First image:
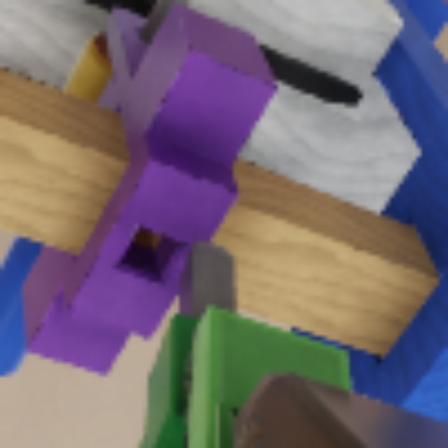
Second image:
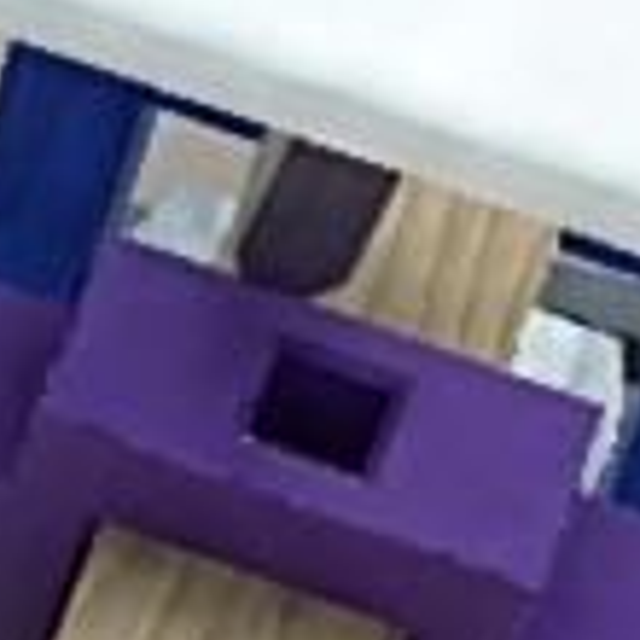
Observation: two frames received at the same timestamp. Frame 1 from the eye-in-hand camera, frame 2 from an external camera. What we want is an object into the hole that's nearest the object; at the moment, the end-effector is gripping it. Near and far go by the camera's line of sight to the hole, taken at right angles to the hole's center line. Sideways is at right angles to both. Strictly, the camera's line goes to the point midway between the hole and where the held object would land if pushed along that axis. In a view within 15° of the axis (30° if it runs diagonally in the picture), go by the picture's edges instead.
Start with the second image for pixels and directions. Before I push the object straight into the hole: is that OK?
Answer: No. Tilt the object's tail end 4.2° to the left and 8.1° away from the viewer, pivoting on its leading end. Turn it 10.7° clockwise, as seen from its tail end. Shift the object 0.0060 m to the right and 0.0080 m toward the viewer. Then push it straight in.
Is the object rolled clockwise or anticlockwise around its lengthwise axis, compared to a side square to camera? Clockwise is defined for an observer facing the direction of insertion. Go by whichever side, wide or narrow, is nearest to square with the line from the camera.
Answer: Anticlockwise
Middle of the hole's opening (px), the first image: (150, 254)
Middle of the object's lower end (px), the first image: (206, 253)
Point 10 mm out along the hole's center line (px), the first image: (157, 287)
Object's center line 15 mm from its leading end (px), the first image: (206, 304)
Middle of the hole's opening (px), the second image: (321, 405)
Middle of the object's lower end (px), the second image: (279, 263)
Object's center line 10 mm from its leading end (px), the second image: (318, 185)
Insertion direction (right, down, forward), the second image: [-0.06, 0.56, 0.82]
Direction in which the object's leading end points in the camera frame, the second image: [-0.08, 0.43, 0.90]
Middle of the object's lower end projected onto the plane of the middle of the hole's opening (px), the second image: (267, 297)
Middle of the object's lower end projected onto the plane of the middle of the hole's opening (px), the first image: (203, 241)
